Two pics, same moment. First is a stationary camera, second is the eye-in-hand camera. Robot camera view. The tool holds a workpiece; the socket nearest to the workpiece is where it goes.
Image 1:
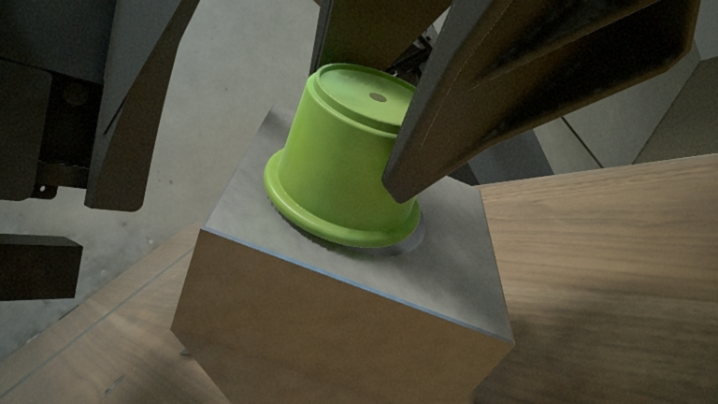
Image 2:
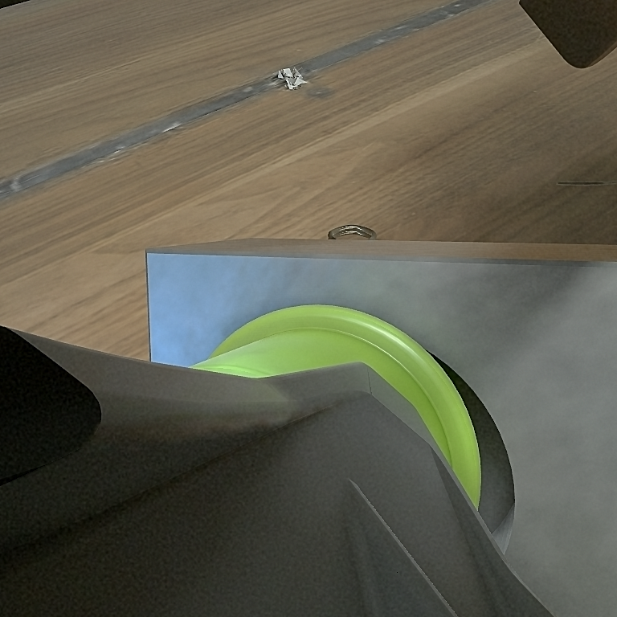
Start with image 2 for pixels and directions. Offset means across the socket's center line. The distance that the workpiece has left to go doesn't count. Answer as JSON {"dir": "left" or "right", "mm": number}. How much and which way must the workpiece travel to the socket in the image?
{"dir": "right", "mm": 3.8}

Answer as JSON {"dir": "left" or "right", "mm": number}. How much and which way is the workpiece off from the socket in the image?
{"dir": "left", "mm": 3.8}

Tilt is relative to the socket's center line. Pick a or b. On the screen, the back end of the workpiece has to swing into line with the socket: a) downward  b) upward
a

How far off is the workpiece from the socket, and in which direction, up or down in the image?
4.0 mm up

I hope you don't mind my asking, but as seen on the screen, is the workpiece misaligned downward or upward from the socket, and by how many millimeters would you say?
Upward, 4.0 mm
